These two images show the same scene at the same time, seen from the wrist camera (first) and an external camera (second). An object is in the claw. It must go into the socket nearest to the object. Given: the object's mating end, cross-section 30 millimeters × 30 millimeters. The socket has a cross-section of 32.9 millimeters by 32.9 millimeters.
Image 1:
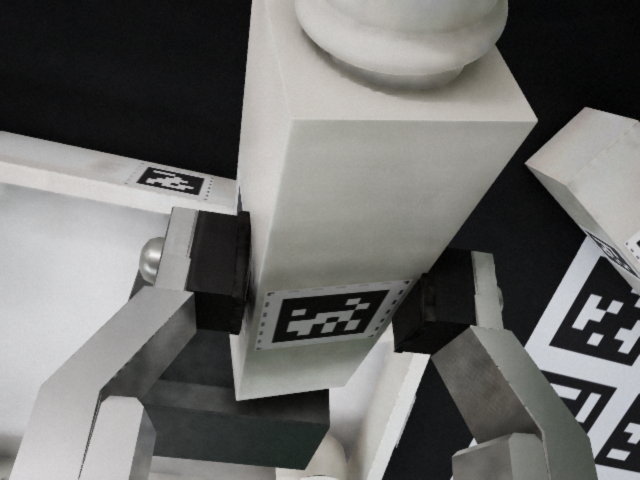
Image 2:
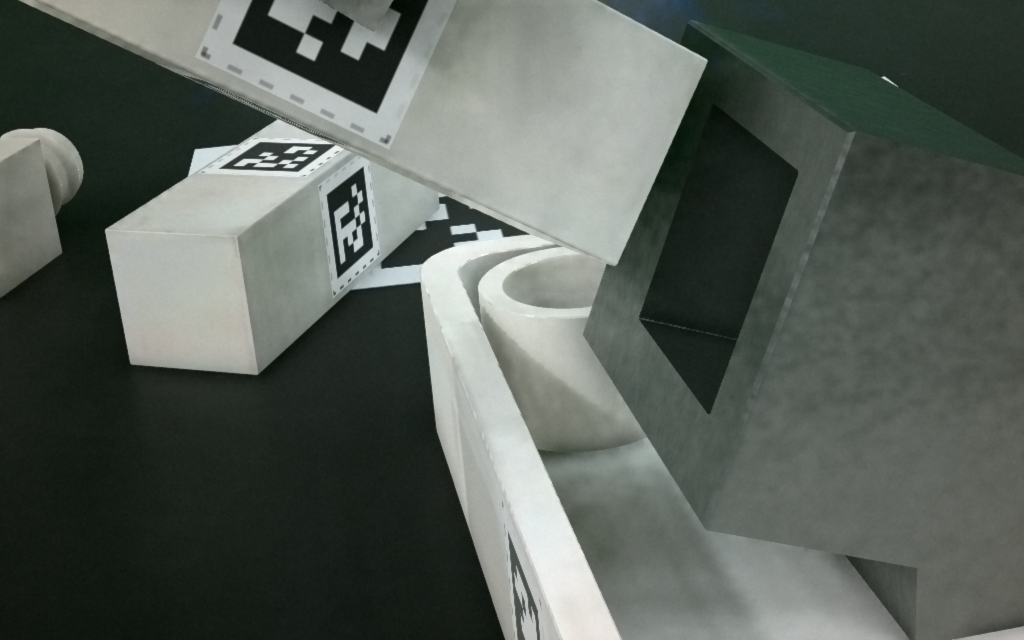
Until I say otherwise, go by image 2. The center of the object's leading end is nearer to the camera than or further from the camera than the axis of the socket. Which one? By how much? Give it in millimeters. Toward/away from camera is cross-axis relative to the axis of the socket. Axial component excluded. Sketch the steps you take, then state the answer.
Image 2: leading end at [616, 153], socket at [711, 252]
Image 1: leading end at [283, 341], socket at [208, 334]
Let g be the gap along the axis, d the offset away from image 2's camera, and s the offset downward in image 2
s ≈ -10.0 mm
In image 2 it looks 16.2 mm out along the axis: 0.92 g + 0.39 d + 0.01 s = 16.2
In image 1 it looks 21.0 mm across the axis (right is positive): 0.97 d - 0.23 s = 21.0
Solving: g = 9.5 mm, d = 19.3 mm
So: further, 19.3 mm
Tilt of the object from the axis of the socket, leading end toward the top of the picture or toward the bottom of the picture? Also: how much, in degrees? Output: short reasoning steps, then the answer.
Leading end at [616, 153]
30 mm back along its center line: [432, 62]
If it were straight, that would be at [413, 102]
The difference has a component of 42.4 px toward the top of the picture
At about 7.49 px/mm, that's 42.4 / 7.49 = 5.7 mm
Its tail end leans asin(5.7 / 30) = 11° that way, so its leading end points toward the bottom of the picture
So: down, 11°
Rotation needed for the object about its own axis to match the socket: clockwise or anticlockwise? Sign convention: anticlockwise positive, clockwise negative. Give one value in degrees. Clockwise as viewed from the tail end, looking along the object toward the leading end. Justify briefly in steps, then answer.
Across its leading end, its midline runs from [572, 250] to [659, 55]
Matched to the socket, that would run from [564, 244] to [669, 59]
So it's rolled about 13° anticlockwise
So: -13
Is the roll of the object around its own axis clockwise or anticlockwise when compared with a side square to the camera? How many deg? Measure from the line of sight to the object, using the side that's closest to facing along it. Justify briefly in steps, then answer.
Across its leading end, its midline runs from [572, 250] to [659, 55]
Square to the camera, that would run from [568, 248] to [664, 56]
So it's rolled about 6° anticlockwise
So: anticlockwise, 6°
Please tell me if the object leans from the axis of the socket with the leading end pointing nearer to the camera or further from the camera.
further
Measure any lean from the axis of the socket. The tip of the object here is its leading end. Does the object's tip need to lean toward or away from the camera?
It needs to lean toward the camera.
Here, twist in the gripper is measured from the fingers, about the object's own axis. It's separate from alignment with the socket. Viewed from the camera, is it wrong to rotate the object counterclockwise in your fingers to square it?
Yes
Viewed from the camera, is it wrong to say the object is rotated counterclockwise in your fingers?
No
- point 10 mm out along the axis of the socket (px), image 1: [212, 314]
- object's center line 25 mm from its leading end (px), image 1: [297, 301]
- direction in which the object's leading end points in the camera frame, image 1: [-0.19, 0.55, 0.82]
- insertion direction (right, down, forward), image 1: [-0.25, 0.70, 0.67]
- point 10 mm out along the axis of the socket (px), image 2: [641, 235]
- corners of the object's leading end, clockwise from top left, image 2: [615, 51], [709, 60], [616, 267], [533, 235]
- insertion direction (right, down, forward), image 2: [0.94, 0.20, 0.29]
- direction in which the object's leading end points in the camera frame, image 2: [0.84, 0.36, 0.40]
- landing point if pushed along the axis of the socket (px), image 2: [677, 168]
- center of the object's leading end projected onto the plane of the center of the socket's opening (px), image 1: [277, 359]
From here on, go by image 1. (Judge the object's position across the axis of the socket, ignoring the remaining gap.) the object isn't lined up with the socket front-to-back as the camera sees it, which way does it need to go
back, away from the camera
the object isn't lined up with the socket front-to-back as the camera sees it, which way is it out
forward, toward the camera
